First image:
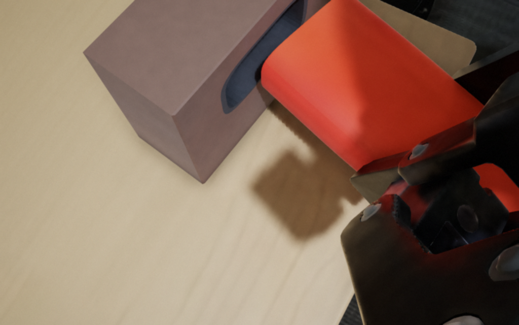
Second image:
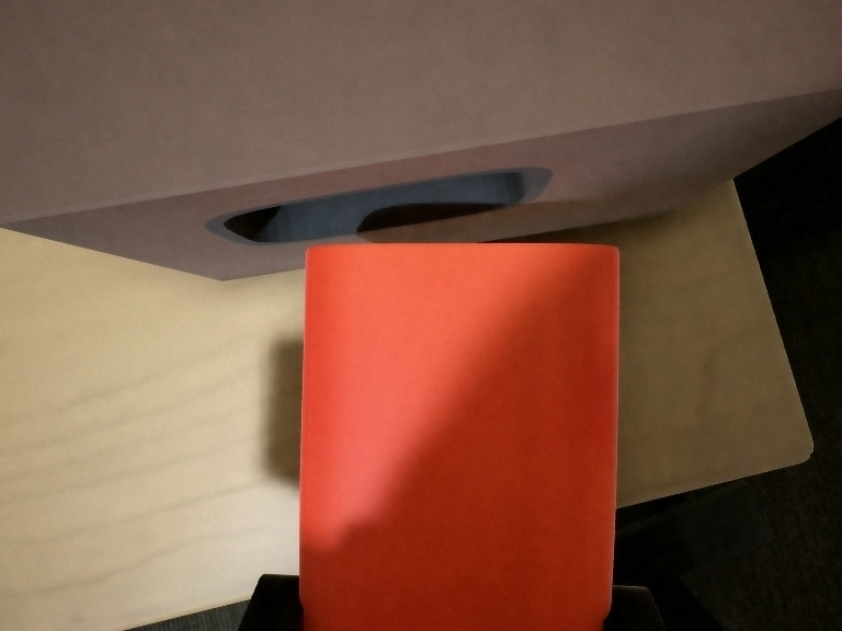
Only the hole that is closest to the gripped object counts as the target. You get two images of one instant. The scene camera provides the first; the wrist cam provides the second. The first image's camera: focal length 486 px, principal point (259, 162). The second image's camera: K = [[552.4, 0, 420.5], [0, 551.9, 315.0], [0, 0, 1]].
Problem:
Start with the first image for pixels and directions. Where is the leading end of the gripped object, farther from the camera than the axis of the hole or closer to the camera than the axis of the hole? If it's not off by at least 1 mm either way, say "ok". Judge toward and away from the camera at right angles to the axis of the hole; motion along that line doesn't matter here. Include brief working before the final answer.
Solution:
The first image: leading end at (303, 39), hole at (266, 53)
The second image: leading end at (459, 252), hole at (381, 211)
Let g be the gap along the axis, d the offset away from the first image's camera, and s the offset downward in the first image
s ≈ -10.5 mm
In the first image it looks 8.1 mm out along the axis: 0.94 g + 0.33 d + 0.01 s = 8.1
In the second image it looks 9.8 mm across the axis (right is positive): 0.56 d - 0.83 s = 9.8
Solving: g = 8.0 mm, d = 1.9 mm
=> Farther
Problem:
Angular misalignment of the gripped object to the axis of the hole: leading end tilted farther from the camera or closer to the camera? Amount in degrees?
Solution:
4° farther
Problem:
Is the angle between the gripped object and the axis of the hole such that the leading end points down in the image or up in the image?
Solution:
Up
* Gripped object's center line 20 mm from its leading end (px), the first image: (348, 76)
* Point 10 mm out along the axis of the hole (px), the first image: (290, 68)
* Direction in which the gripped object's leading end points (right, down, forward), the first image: [-0.69, -0.67, 0.26]
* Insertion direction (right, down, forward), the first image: [-0.80, -0.56, 0.23]
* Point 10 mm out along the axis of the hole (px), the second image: (391, 279)
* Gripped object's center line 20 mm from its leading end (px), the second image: (456, 398)
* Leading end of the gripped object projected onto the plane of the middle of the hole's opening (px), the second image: (450, 195)
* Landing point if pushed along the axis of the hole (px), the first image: (284, 26)
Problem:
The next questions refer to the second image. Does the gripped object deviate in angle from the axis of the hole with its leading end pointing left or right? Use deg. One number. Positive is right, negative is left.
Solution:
9
